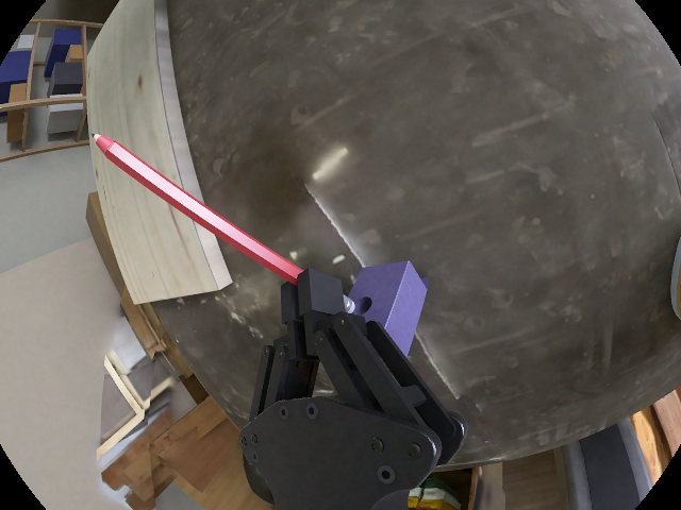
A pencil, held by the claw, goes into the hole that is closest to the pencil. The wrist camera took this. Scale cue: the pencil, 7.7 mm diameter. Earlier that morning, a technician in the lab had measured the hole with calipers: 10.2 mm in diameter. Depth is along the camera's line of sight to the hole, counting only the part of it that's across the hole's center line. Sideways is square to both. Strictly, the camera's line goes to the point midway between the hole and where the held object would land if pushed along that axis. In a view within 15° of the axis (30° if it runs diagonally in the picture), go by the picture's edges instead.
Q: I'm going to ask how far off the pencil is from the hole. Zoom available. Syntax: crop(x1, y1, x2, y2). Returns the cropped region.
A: crop(290, 250, 400, 360)
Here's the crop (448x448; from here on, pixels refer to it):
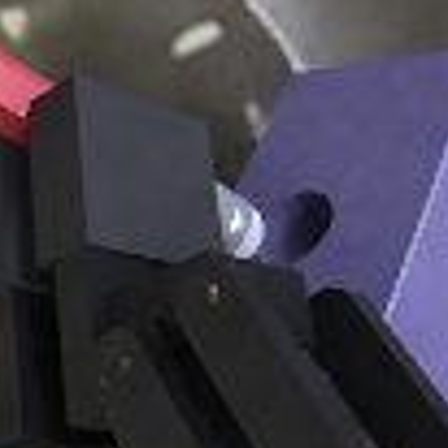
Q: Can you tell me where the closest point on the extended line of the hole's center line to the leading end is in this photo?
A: (289,223)
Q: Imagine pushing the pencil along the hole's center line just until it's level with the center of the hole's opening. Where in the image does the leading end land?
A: (249,243)
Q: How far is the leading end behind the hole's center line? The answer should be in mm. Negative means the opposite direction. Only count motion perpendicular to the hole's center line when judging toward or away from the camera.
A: 3.2
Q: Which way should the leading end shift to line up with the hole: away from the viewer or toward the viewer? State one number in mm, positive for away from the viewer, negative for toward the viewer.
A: -3.2
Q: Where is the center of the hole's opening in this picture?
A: (293,227)
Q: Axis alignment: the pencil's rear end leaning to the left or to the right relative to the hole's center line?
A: Left
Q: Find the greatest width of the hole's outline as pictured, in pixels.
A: 92
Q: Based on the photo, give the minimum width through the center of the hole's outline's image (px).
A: 57
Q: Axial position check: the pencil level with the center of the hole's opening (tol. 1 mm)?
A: Yes
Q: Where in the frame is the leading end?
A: (246,239)
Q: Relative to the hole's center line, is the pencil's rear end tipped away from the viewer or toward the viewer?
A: Toward
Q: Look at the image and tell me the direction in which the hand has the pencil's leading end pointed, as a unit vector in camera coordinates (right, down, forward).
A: [0.70, 0.51, 0.50]
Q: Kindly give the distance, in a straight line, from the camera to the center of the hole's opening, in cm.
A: 12.3 cm
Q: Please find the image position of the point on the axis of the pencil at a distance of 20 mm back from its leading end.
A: (115,162)
